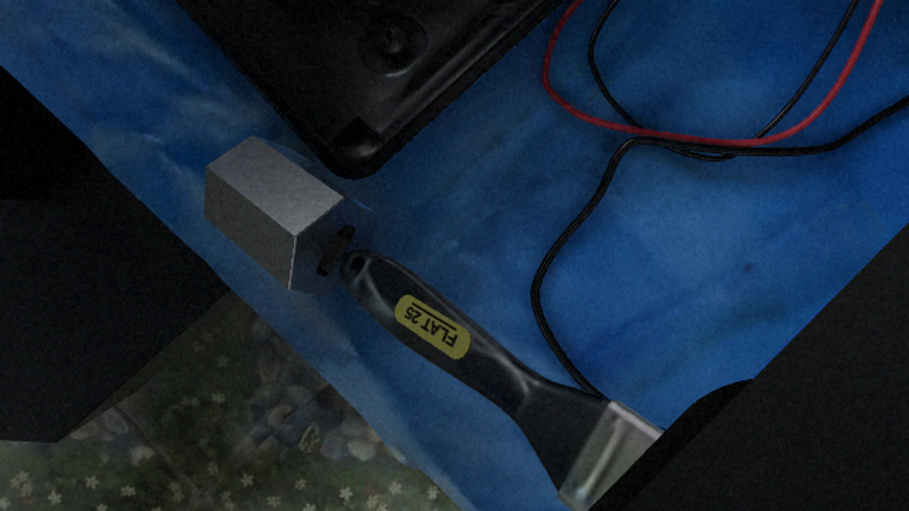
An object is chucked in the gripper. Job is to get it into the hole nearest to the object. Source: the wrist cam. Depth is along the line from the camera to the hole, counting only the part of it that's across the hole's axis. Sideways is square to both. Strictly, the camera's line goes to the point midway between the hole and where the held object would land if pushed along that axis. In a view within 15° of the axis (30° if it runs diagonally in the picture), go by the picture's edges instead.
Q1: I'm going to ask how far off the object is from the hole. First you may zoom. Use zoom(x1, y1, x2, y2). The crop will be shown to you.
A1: zoom(290, 150, 580, 440)
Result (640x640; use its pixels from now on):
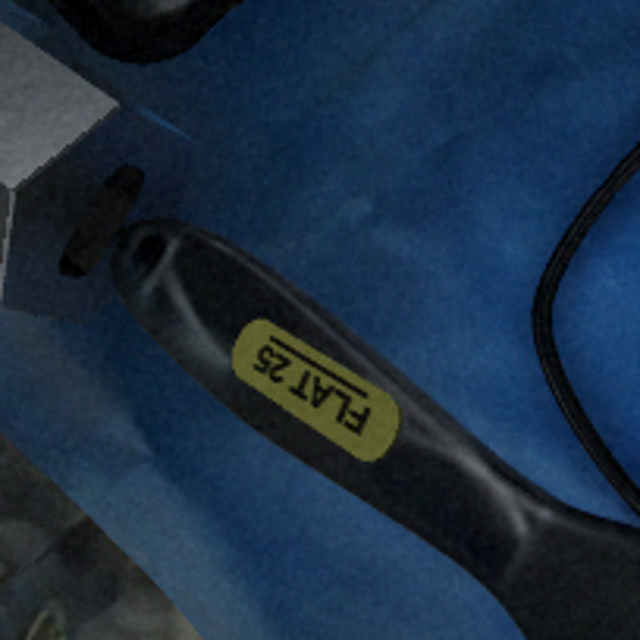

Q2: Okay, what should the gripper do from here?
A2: Swing the object's back end 15 degrees away from the camera, pivoting on its leading end. Move the object 6.9 mm towards the camera. Then guide it straight in.

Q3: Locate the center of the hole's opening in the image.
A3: (101, 222)

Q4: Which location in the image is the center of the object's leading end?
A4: (124, 241)

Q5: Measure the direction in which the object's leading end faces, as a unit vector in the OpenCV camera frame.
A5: [-0.64, -0.38, 0.67]

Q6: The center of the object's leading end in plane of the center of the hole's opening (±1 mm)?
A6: Yes

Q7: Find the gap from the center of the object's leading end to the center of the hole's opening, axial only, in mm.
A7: 1.0 mm

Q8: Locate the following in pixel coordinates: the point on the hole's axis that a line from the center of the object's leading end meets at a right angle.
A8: (105, 225)

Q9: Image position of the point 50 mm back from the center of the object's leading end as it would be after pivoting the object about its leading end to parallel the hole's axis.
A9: (339, 407)
